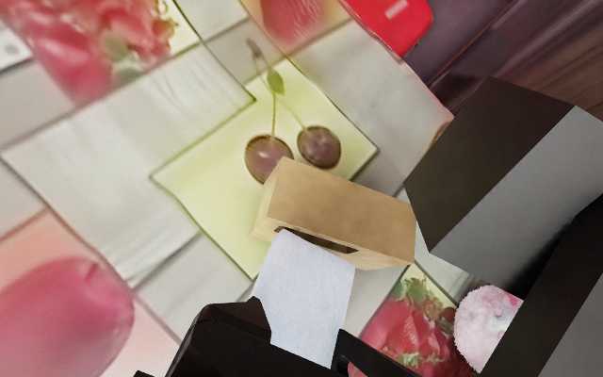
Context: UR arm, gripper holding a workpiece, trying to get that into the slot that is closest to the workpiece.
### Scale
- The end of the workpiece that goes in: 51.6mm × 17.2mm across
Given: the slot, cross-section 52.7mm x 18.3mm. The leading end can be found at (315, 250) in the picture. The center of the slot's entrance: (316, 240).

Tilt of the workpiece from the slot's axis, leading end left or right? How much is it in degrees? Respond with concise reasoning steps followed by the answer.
Leading end at (315, 250)
50 mm back along its center line: (288, 336)
If it were straight, that would be at (297, 340)
The difference has a component of 9.1 px left
At about 1.91 px/mm, that's 9.1 / 1.91 = 4.8 mm
Its back end leans asin(4.8 / 50) = 6° that way, so its leading end points right
=> right, 6°
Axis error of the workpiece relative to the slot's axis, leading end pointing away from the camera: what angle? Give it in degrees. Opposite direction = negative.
13
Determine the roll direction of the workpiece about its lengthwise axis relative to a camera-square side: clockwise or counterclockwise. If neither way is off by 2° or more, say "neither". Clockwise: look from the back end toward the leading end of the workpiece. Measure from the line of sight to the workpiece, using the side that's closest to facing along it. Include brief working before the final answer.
Across its leading end, its midline runs from (278, 231) to (350, 268)
Square to the camera, that would run from (275, 237) to (355, 263)
So it's rolled about 20° clockwise
=> clockwise
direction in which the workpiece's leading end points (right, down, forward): [0.30, -0.75, 0.58]
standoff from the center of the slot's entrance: 6.0 mm
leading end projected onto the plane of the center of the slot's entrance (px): (317, 240)
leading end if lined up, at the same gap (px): (314, 250)
